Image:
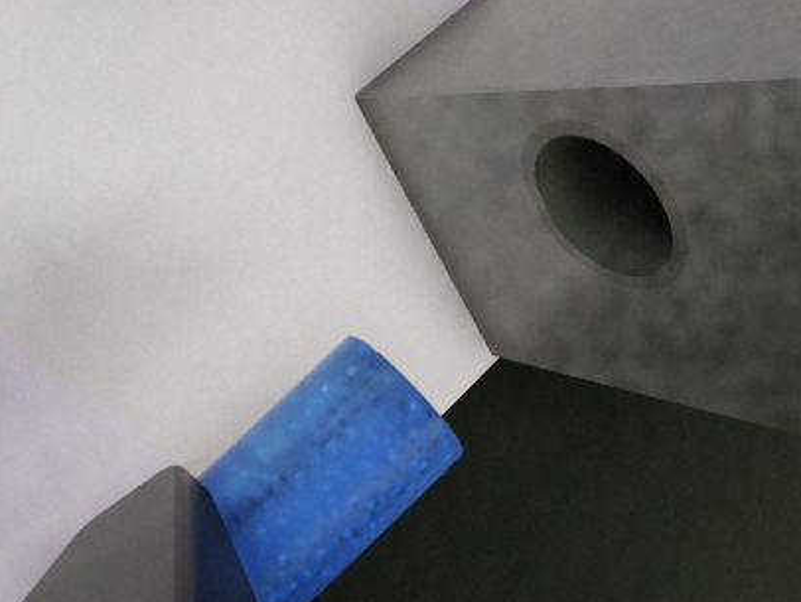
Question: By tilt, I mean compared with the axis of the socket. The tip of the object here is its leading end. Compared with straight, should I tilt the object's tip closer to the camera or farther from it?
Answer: Farther from the camera.
